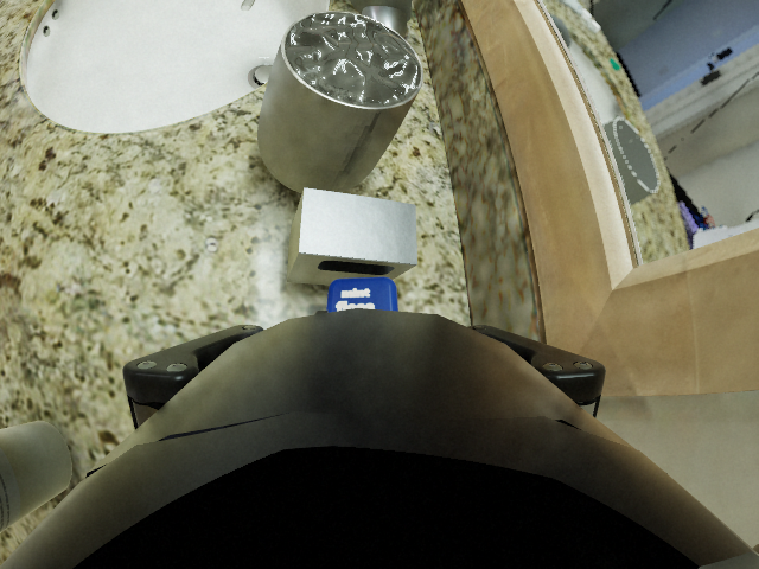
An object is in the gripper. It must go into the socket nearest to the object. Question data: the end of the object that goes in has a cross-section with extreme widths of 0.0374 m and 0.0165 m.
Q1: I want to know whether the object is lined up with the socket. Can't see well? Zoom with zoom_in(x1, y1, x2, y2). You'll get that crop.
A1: zoom_in(290, 220, 450, 380)
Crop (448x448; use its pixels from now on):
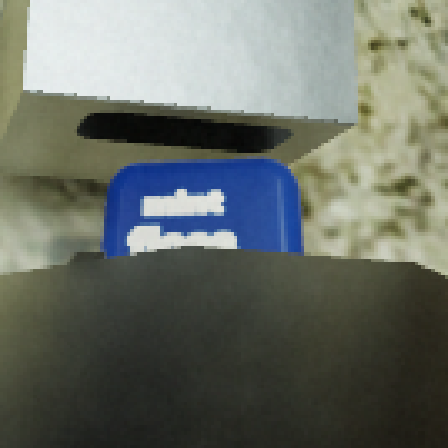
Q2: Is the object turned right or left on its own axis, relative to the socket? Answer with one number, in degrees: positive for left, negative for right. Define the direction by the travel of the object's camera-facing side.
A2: +23
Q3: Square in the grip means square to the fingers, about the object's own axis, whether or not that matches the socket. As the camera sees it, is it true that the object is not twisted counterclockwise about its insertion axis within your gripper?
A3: No
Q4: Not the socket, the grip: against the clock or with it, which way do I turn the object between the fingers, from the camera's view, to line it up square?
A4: with
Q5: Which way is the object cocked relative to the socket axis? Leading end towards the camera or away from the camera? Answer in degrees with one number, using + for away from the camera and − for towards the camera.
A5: +14
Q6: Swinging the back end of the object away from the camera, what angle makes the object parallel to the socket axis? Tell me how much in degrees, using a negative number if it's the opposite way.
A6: +14
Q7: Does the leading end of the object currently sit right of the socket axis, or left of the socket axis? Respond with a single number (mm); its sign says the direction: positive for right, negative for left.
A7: +4
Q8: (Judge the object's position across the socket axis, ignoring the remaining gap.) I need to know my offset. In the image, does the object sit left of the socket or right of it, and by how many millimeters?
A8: Right of it, 4 mm
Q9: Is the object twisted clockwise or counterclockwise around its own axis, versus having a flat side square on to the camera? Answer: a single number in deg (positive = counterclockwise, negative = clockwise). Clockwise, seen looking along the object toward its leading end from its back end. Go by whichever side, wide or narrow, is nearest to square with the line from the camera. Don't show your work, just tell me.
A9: +6
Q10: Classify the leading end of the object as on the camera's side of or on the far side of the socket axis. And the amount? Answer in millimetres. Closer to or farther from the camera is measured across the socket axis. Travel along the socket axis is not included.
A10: Can't tell exactly from this view: somewhere between 11 mm to the camera's side and 1 mm to the far side. A closer look or another angle would help.
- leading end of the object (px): [204, 171]
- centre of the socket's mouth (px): [183, 133]
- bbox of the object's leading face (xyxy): [122, 152, 285, 189]
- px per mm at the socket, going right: 5.0
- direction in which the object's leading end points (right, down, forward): [0.00, -0.89, 0.45]
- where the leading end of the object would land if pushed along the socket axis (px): [205, 124]
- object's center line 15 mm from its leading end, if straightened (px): [203, 248]
